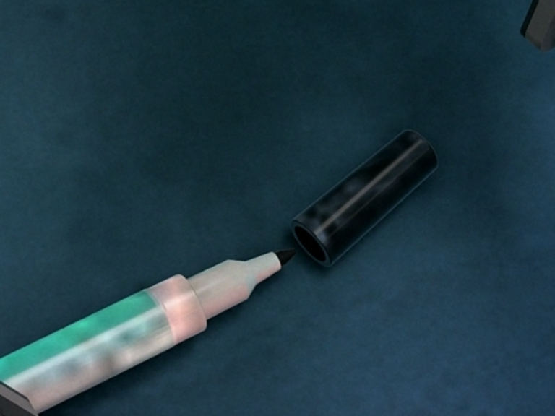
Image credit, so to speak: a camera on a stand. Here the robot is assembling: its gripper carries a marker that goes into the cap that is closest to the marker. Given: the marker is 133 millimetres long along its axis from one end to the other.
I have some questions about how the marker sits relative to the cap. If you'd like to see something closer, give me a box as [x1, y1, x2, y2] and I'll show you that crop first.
[170, 170, 360, 360]
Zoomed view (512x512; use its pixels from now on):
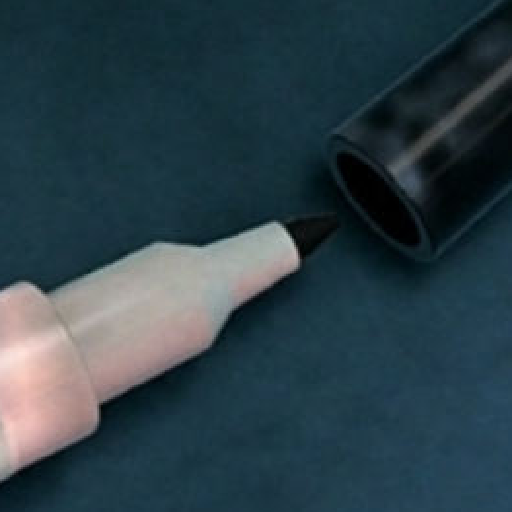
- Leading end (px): (336, 220)
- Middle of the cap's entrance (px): (378, 199)
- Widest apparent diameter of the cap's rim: 123 px
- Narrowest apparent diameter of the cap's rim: 37 px
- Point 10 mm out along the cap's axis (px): (305, 261)
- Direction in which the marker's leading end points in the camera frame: [0.85, -0.41, 0.33]
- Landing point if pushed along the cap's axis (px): (375, 187)
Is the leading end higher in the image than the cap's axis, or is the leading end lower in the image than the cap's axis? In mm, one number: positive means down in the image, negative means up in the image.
-1.1
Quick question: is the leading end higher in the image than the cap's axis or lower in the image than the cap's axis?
Higher
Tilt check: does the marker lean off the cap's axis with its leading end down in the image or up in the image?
Down
